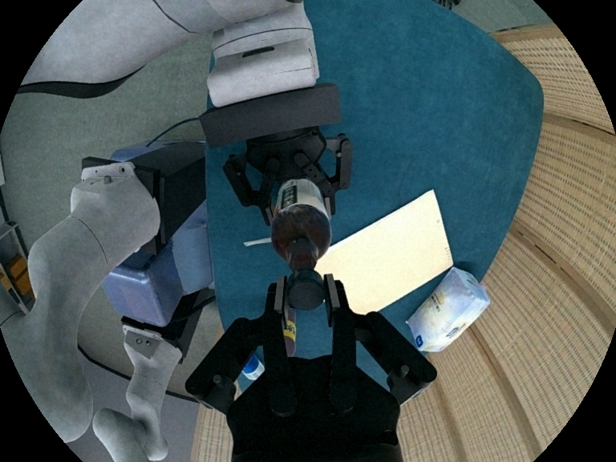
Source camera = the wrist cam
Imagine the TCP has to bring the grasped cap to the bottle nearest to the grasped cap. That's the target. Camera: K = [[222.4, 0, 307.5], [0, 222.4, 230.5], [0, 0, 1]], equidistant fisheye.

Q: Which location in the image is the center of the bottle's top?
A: (302, 264)
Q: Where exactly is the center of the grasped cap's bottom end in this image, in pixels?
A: (305, 283)
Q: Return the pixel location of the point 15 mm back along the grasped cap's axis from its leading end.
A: (306, 293)
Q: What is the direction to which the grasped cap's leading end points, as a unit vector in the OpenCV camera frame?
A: [-0.05, -0.32, 0.95]
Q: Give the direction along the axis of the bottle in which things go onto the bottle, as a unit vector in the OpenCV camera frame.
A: [-0.05, -0.48, 0.87]
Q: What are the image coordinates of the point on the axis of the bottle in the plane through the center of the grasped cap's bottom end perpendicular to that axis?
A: (302, 276)
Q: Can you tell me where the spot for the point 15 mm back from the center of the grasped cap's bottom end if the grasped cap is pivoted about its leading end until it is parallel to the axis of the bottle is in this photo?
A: (306, 296)
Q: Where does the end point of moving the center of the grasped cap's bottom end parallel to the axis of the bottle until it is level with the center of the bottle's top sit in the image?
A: (304, 271)
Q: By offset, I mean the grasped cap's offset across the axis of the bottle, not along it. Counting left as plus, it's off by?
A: -1.7 mm
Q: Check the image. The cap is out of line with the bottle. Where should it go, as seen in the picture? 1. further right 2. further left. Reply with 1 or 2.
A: 2
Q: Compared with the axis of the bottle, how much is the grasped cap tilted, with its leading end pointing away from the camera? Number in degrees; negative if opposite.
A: 10
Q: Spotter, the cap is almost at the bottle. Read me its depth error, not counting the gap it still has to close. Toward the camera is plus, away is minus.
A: -8.2 mm
